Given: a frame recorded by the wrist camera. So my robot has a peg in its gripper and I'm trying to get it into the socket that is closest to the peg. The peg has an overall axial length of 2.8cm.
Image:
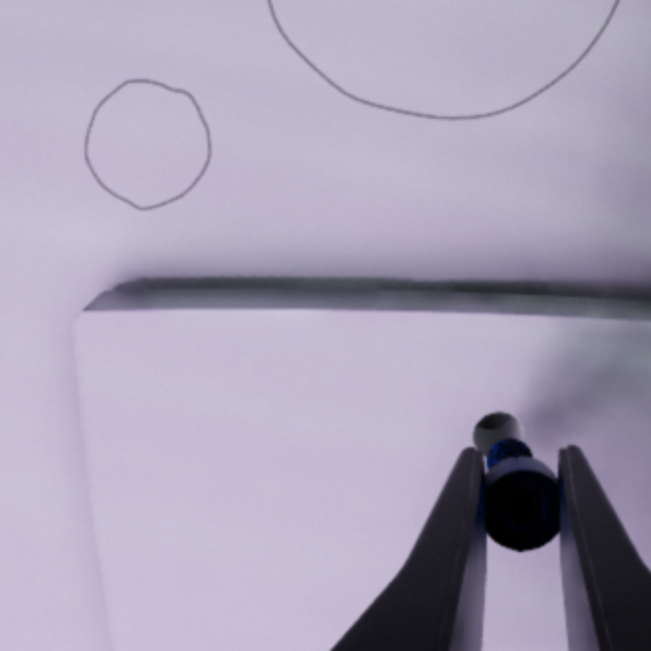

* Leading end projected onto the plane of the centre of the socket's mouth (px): (502,436)

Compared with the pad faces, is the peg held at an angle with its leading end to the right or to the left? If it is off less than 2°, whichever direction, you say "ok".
Left
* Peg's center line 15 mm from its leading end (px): (516,485)
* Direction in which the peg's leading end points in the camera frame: [-0.05, -0.31, 0.95]
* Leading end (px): (509,460)

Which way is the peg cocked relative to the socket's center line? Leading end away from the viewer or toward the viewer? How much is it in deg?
Away, 10°
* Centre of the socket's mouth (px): (498,435)
